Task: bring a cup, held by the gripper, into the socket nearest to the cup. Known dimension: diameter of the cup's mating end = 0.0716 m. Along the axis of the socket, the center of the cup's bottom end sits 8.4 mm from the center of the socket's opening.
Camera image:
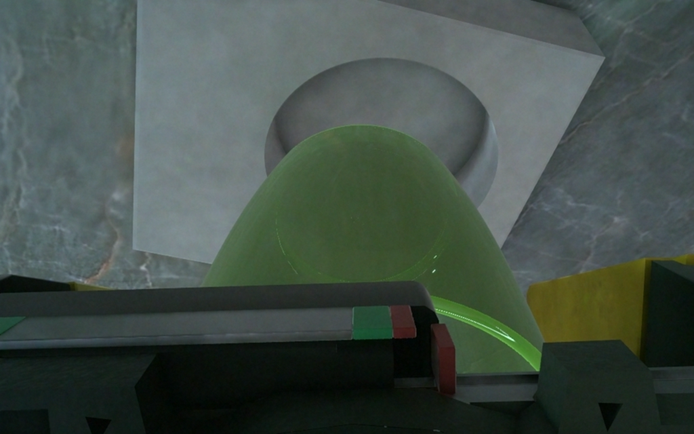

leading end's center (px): [360, 211]
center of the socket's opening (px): [380, 165]
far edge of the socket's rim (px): [379, 251]
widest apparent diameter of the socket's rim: 234 px
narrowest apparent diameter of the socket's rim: 193 px
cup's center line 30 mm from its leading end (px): [360, 268]
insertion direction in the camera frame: [0.03, -0.64, 0.77]
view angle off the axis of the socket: 35 degrees
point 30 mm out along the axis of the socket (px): [381, 227]
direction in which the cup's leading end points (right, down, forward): [0.02, -0.54, 0.84]
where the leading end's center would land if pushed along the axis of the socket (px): [361, 195]
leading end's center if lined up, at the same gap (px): [380, 181]
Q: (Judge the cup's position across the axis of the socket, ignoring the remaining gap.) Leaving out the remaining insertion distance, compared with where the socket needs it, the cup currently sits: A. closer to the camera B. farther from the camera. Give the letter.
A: B
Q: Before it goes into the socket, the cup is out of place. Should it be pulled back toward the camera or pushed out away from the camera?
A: Pulled back
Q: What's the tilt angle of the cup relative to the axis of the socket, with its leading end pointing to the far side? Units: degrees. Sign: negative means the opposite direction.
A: 7
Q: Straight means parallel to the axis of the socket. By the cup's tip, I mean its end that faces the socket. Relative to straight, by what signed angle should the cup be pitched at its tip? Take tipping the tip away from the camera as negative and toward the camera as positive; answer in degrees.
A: +7°
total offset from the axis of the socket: 13 mm
